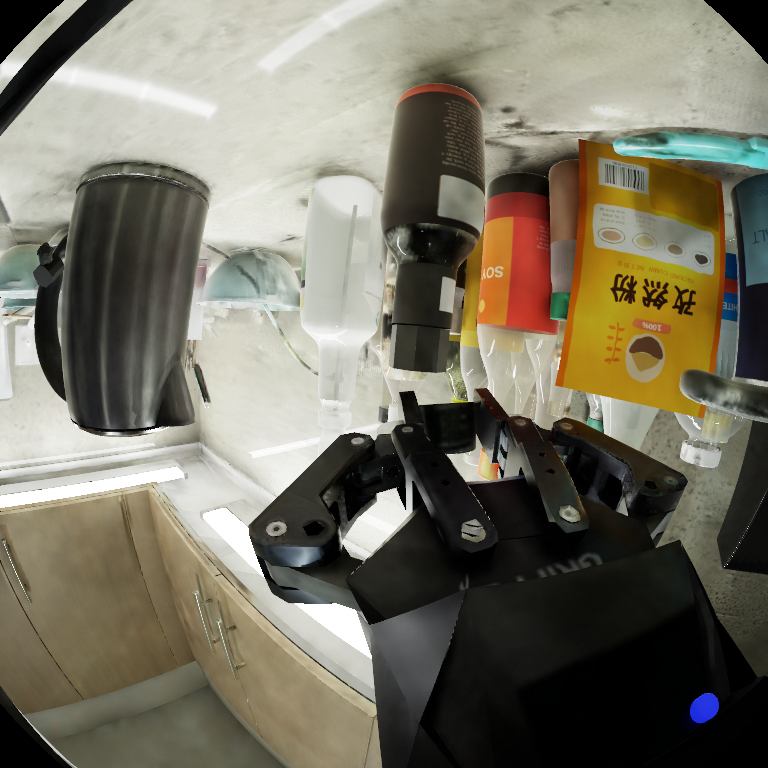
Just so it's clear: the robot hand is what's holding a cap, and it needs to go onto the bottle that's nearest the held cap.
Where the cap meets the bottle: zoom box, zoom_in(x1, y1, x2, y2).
zoom_in(330, 320, 540, 530)
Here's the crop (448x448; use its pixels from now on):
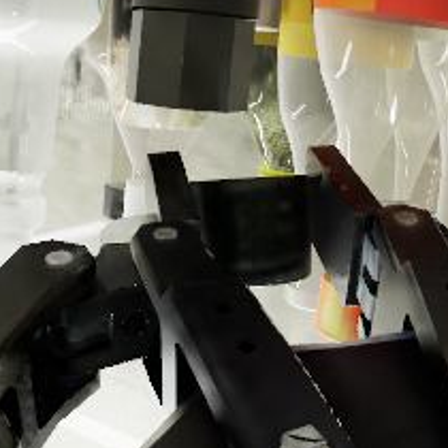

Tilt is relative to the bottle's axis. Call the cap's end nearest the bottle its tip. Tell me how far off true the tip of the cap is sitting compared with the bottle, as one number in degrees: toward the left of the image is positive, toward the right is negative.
10°

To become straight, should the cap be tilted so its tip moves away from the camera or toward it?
It should be tilted so its tip moves toward the camera.

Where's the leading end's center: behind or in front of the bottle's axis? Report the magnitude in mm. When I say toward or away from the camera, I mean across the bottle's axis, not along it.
Can't tell exactly from this view: probably between 14 mm in front and 8 mm behind. A closer look or another angle would help.

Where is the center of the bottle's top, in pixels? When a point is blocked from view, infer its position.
(185, 104)

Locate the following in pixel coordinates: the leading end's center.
(239, 178)

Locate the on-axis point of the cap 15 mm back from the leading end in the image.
(242, 241)

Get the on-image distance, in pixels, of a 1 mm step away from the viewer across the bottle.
0.4

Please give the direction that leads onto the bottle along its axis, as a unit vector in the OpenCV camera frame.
[0.08, -0.99, -0.14]

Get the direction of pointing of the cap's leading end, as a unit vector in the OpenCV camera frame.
[-0.06, -1.00, 0.08]

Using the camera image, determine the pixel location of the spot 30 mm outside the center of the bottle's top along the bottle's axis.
(173, 229)

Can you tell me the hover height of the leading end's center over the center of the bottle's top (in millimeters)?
17

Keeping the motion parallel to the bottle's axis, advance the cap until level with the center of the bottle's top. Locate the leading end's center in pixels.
(246, 109)
